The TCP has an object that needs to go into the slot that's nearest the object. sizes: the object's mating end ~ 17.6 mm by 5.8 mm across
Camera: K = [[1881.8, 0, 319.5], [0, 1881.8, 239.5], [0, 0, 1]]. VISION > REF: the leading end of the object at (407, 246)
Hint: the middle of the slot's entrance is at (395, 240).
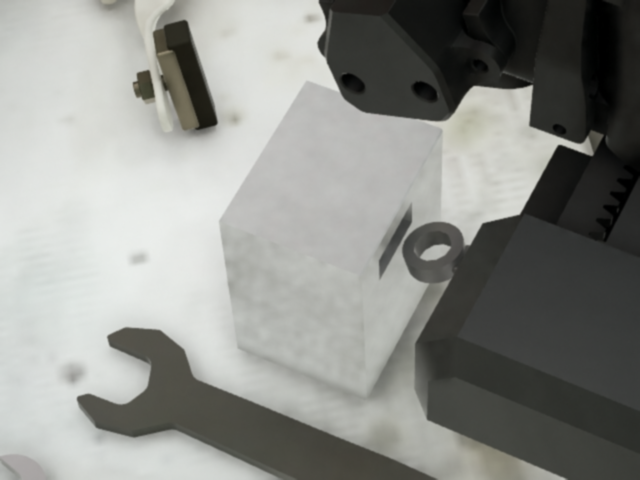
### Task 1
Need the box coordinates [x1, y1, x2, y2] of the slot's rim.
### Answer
[378, 201, 412, 280]

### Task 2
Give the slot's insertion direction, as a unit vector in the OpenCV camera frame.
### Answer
[-0.90, -0.34, 0.28]

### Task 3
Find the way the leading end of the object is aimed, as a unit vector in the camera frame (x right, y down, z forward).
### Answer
[-0.84, -0.18, 0.50]

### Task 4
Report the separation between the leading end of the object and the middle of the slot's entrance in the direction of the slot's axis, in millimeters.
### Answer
4

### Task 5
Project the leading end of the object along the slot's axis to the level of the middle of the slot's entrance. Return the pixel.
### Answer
(395, 241)

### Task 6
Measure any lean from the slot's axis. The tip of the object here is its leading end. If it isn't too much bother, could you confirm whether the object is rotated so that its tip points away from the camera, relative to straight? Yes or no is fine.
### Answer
Yes

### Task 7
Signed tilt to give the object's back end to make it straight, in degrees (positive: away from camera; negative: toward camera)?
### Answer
+14.4°

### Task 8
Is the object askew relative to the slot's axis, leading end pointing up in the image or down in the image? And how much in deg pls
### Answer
7.8 degrees down

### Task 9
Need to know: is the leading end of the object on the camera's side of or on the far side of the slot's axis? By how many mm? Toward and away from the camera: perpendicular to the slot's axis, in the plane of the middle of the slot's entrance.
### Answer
0 mm
